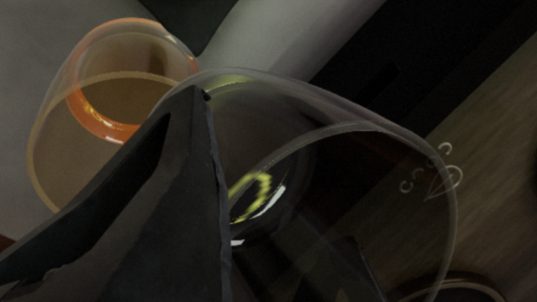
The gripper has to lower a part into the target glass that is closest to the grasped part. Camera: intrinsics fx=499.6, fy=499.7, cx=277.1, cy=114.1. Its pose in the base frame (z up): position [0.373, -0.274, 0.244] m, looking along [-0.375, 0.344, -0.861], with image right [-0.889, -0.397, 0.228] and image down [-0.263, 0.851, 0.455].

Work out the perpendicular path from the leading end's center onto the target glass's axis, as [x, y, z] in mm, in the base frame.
[27.6, 19.1, 0.0]

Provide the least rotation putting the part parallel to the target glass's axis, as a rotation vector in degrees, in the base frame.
[-13, 8, 0]

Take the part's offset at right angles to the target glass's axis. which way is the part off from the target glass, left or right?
right

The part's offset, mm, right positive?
33 mm

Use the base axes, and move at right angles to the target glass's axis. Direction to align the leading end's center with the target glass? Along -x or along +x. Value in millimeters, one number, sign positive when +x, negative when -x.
28

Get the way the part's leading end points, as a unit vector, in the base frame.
[0.13, 0.22, -0.97]

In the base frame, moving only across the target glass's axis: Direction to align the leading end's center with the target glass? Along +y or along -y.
+y

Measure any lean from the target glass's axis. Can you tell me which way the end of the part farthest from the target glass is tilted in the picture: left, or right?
Right

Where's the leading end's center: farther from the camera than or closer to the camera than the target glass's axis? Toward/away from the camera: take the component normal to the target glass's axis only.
Closer

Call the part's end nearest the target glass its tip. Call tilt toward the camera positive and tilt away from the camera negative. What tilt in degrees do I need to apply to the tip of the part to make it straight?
+9°

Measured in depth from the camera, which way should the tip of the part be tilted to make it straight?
Toward the camera

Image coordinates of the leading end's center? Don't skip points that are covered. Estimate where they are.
(223, 150)

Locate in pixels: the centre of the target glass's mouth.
(132, 162)

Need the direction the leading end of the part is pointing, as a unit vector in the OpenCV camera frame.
[-0.43, -0.29, 0.86]

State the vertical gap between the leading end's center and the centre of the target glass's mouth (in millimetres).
9

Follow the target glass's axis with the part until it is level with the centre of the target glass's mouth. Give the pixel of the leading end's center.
(220, 137)

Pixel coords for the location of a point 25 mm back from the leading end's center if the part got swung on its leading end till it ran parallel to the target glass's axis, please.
(234, 190)
